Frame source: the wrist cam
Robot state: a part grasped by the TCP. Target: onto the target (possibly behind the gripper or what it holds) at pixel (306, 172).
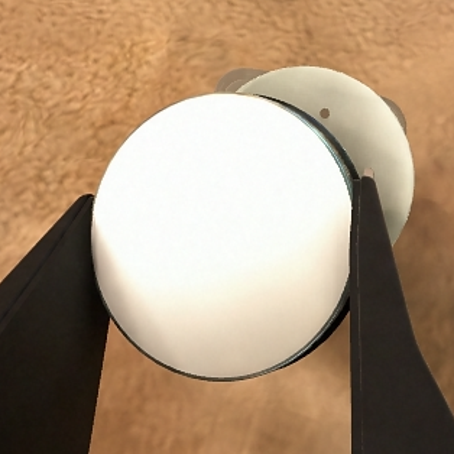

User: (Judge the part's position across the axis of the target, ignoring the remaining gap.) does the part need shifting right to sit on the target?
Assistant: yes

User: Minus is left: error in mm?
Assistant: -13 mm

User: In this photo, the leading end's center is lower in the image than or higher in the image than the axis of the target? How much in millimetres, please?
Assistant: 10 mm lower

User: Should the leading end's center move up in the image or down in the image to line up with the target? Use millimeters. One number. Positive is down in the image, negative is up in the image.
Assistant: -10

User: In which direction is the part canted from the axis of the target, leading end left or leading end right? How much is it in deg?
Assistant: 13° right

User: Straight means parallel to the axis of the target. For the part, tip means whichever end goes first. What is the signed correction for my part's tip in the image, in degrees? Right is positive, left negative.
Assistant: -13°
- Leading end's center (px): (234, 228)
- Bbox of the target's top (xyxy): [197, 65, 414, 288]
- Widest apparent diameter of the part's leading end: 282 px
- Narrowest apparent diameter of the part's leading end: 263 px
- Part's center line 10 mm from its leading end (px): (219, 230)
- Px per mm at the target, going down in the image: 5.8

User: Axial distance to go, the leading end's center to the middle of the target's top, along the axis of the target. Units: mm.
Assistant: Hard to tell from nearly end-on: probably 0 to 16 mm. A look from the side would settle it.
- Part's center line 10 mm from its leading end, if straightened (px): (235, 228)
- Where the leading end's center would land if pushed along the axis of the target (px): (234, 229)
